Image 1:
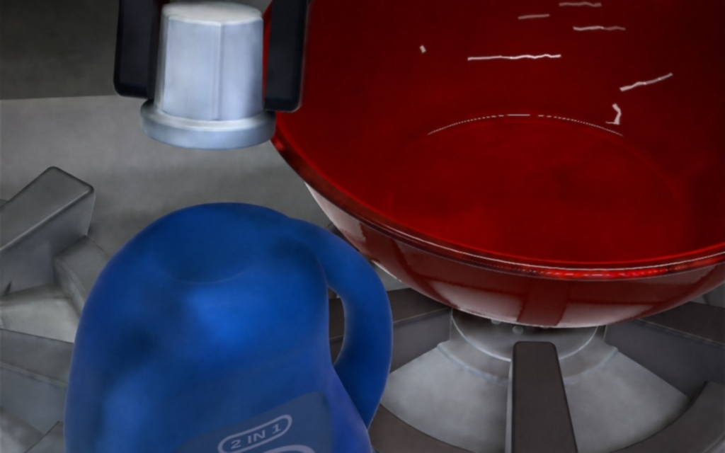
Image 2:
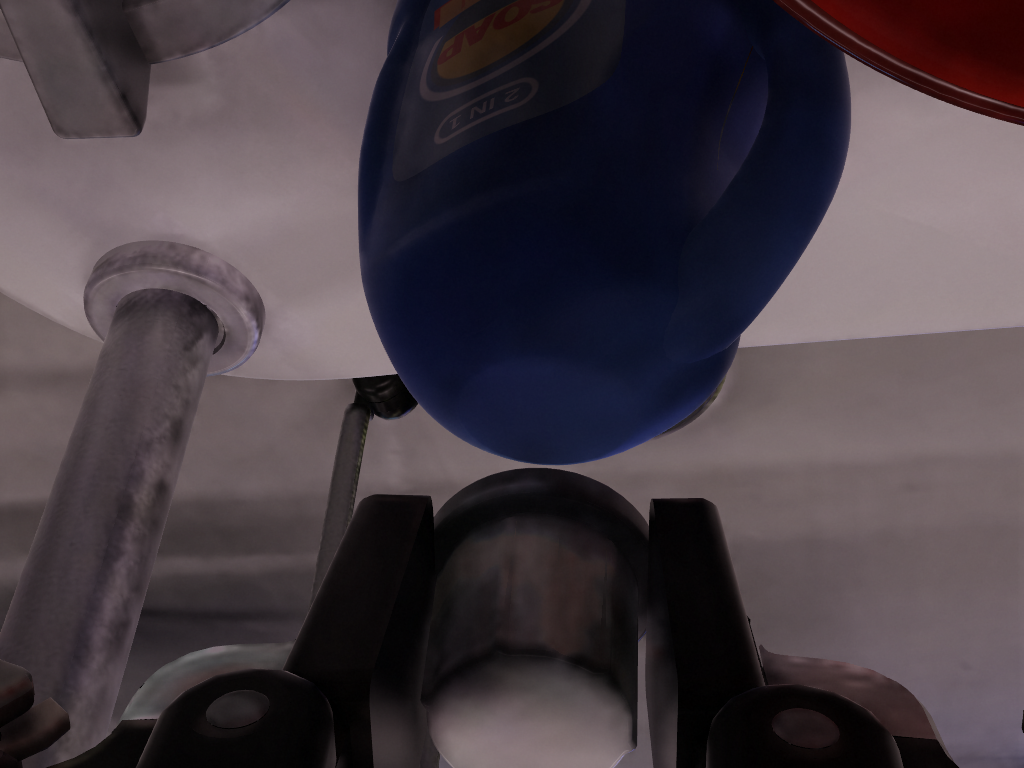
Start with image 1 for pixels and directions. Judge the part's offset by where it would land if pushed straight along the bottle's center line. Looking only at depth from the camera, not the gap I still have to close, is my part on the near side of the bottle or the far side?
It's on the far side.
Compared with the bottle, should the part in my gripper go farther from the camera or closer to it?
It should go closer to the camera.
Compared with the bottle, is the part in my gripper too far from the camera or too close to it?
It's too far from the camera.
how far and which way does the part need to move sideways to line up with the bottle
1.4 mm left
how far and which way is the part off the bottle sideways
1.4 mm right
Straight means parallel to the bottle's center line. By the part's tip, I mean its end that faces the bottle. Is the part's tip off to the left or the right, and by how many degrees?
The left, 5°
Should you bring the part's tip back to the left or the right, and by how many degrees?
The right, 5°
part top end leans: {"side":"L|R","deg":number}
{"side":"R","deg":5}
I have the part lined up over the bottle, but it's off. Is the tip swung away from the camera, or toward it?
Toward the camera.
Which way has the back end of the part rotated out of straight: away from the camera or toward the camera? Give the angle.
Away from the camera, 21°
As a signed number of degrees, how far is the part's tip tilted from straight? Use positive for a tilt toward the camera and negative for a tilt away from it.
+21°
